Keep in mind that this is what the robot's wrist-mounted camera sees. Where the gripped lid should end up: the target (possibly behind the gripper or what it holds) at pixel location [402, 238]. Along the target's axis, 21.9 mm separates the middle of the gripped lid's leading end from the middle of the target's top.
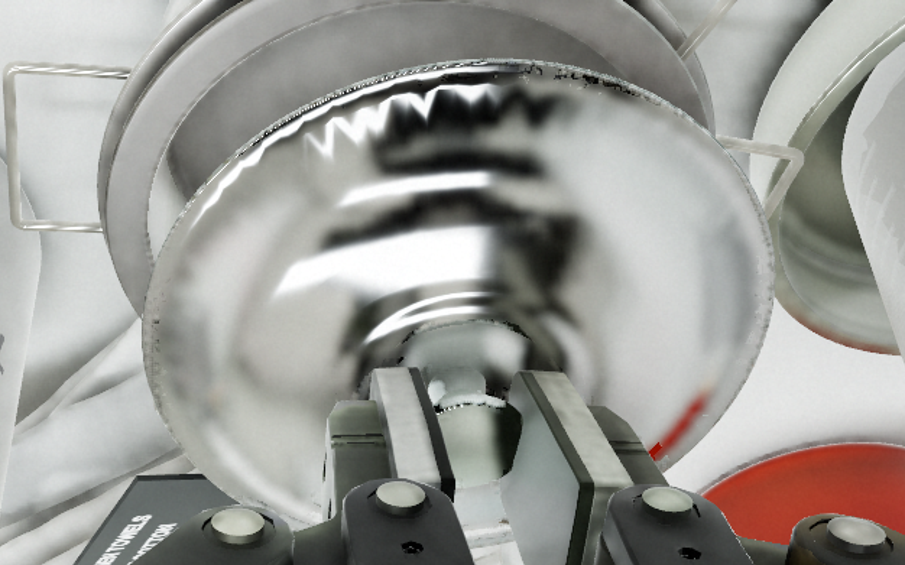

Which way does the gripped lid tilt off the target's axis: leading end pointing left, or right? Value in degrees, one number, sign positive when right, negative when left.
-1
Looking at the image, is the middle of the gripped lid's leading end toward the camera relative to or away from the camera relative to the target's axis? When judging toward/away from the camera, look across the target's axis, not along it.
away
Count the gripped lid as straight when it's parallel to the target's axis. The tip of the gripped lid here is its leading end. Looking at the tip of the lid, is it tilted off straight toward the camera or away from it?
Away
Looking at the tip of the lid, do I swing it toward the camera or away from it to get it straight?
Toward
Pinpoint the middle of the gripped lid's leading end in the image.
[450, 351]
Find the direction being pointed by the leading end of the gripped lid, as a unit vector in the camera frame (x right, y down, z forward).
[0.00, -0.72, 0.70]
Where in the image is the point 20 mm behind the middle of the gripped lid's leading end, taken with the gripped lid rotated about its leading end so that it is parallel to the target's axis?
[464, 452]
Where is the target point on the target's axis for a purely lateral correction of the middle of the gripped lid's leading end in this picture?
[414, 335]
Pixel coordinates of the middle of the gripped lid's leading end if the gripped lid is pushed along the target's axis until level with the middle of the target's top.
[436, 255]
